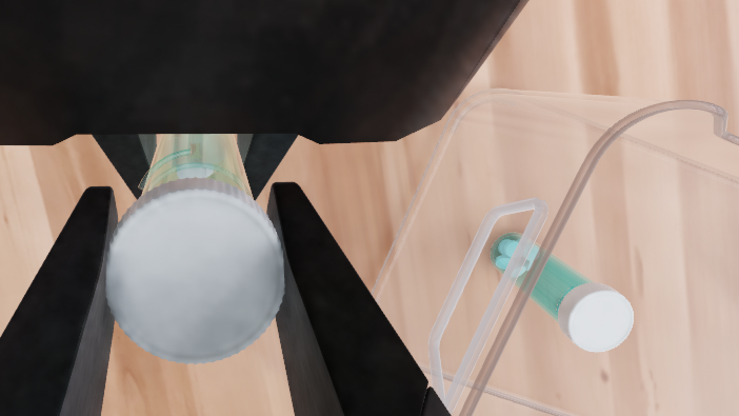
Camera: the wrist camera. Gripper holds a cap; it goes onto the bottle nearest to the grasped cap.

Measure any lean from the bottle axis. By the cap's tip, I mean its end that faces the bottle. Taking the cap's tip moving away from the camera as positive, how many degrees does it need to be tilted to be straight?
-3°

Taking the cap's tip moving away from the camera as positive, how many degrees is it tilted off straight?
3°

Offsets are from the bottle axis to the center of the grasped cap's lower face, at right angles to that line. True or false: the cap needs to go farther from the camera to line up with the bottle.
True
